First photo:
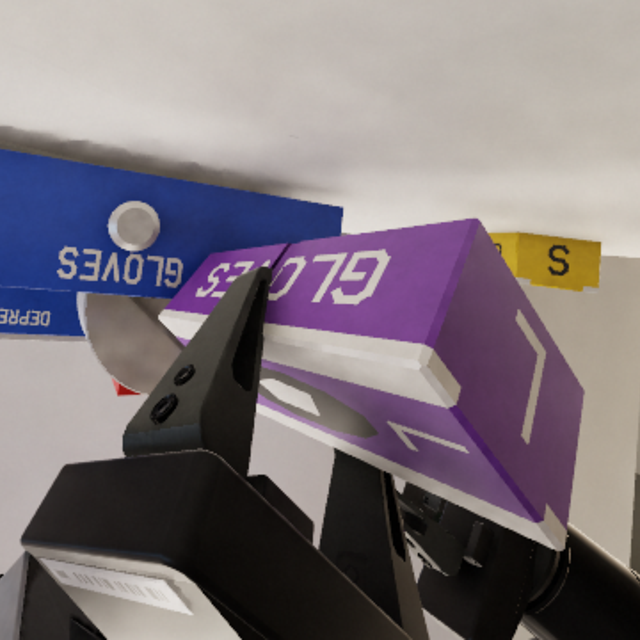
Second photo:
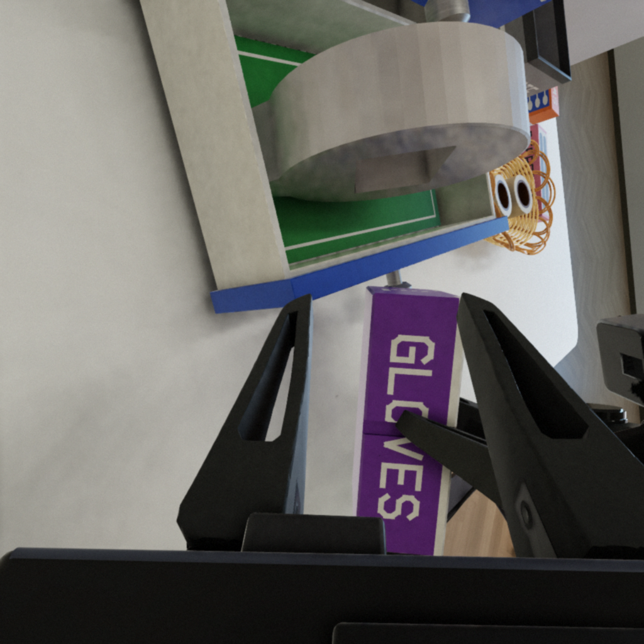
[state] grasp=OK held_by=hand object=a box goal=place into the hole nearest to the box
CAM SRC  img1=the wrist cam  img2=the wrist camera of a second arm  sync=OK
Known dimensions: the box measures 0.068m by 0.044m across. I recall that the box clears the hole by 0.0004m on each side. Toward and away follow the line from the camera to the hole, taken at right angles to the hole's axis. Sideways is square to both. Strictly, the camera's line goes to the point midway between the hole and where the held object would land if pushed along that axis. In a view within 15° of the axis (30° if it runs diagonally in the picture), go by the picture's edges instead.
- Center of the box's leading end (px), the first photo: (226, 328)
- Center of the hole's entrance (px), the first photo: (182, 301)
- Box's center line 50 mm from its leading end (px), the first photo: (293, 340)
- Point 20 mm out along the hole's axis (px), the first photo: (194, 308)
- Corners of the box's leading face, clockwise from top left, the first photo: (210, 252), (285, 337), (242, 406), (156, 317)
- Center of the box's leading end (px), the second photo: (410, 291)
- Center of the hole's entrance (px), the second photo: (397, 173)
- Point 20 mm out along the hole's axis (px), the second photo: (401, 211)
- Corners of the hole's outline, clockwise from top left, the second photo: (356, 160), (457, 145), (428, 183), (354, 193)
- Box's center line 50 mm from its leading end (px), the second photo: (402, 382)
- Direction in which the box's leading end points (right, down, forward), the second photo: [0.06, -0.99, -0.13]
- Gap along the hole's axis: 62.1 mm
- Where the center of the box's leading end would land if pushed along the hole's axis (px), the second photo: (397, 172)
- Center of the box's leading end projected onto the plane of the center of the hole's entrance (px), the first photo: (183, 302)
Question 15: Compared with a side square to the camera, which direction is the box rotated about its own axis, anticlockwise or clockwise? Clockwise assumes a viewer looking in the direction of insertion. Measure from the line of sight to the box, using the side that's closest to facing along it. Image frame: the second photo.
Clockwise
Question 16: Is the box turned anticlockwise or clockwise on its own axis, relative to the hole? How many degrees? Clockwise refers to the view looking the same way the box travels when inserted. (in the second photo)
0°
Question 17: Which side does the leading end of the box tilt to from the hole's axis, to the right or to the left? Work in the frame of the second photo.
Right
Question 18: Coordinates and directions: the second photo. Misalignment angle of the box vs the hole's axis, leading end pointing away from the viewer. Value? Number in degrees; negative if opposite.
-2
